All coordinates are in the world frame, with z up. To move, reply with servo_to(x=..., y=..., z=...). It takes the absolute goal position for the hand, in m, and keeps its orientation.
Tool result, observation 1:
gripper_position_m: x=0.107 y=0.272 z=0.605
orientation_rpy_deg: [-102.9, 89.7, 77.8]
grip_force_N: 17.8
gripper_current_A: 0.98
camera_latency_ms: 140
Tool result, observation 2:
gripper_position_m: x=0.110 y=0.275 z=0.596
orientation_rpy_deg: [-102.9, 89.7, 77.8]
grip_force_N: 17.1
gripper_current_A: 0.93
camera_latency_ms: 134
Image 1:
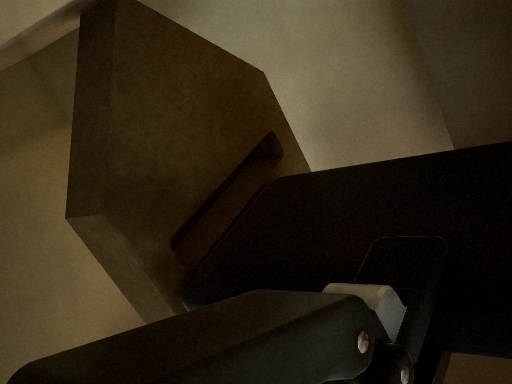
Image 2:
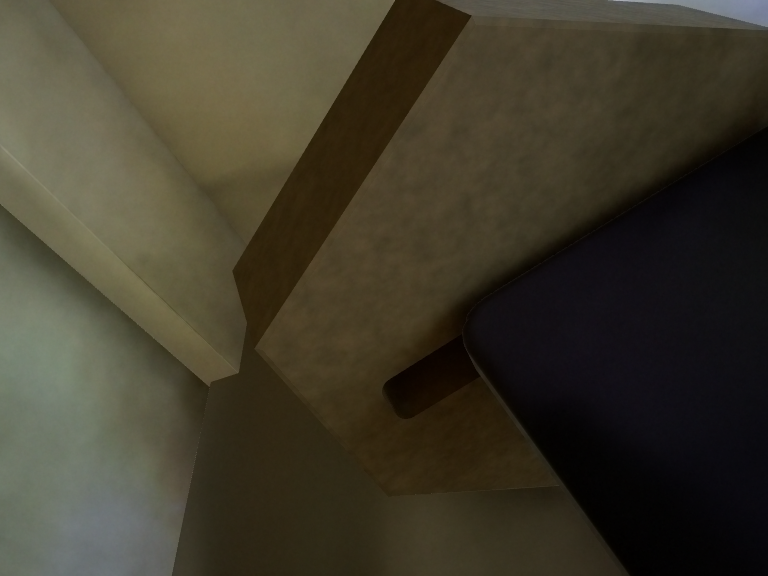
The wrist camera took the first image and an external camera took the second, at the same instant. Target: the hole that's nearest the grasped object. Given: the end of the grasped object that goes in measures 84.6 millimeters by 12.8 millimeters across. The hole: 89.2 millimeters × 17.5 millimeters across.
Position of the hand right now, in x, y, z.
x=0.110 y=0.275 z=0.596
